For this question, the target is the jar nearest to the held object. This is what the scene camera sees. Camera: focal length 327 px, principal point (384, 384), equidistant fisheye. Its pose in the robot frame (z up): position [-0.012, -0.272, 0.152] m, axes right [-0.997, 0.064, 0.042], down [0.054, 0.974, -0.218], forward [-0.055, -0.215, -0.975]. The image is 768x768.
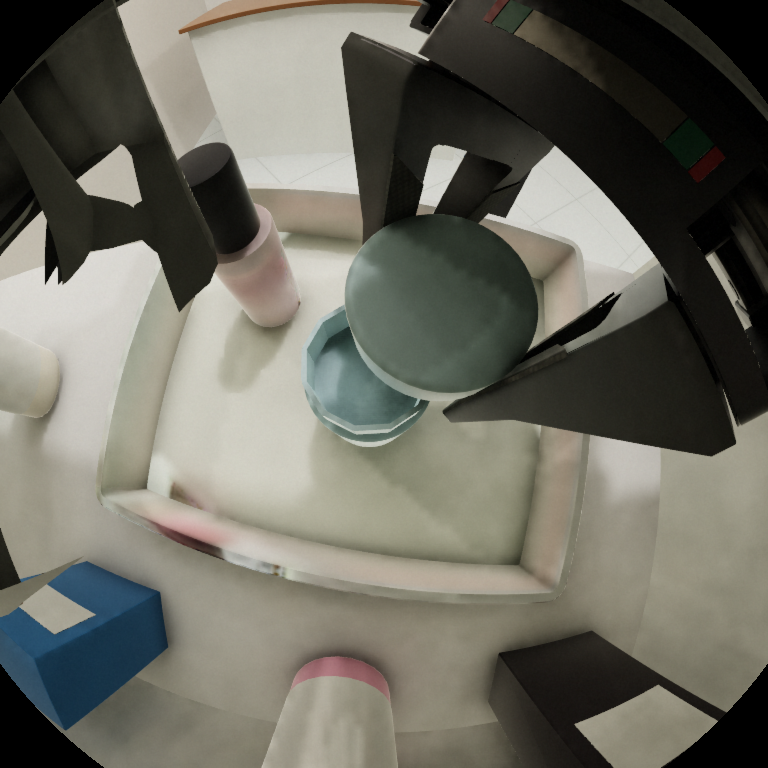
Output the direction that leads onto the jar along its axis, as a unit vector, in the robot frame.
[0.00, 0.00, -1.00]
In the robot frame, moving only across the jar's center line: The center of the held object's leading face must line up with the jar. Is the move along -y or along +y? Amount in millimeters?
+y, 8.3 mm
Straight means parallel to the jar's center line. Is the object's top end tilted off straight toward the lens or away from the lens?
Toward the lens, 3 degrees.
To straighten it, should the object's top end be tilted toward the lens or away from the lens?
Away from the lens, 3 degrees.
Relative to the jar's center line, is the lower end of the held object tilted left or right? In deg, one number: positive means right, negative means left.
2
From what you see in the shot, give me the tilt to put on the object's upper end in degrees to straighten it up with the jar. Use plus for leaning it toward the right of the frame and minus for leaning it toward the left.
2°
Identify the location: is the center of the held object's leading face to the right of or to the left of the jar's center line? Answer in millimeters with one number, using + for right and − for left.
13.6
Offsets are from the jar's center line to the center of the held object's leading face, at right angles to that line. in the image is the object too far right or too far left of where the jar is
too far right
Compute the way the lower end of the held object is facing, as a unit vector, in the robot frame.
[-0.06, -0.05, -1.00]
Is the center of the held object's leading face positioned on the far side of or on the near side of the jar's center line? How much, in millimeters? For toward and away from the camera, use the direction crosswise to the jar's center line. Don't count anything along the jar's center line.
Far side, 13.4 mm
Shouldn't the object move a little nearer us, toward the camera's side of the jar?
Yes
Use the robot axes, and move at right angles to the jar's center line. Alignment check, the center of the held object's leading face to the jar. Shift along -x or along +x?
+x
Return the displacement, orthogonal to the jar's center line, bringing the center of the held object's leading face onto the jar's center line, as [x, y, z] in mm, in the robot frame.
[17.1, 8.3, 0.0]
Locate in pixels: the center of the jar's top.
(368, 361)
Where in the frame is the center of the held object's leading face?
(435, 318)
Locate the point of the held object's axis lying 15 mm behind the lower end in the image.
(445, 292)
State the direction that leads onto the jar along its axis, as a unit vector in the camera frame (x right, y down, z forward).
[-0.04, 0.22, 0.98]
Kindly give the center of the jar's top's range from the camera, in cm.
8.5 cm
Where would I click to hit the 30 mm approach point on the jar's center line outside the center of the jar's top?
(368, 312)
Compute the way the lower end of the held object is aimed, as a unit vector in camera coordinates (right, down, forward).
[0.01, 0.17, 0.99]
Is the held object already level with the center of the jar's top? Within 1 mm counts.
No
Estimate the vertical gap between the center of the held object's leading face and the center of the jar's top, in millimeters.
7.7 mm
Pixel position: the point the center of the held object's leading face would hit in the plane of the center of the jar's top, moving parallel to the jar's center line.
(430, 329)
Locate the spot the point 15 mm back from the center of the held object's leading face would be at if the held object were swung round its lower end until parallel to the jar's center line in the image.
(449, 289)
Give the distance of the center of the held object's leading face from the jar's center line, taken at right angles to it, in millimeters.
19.1 mm
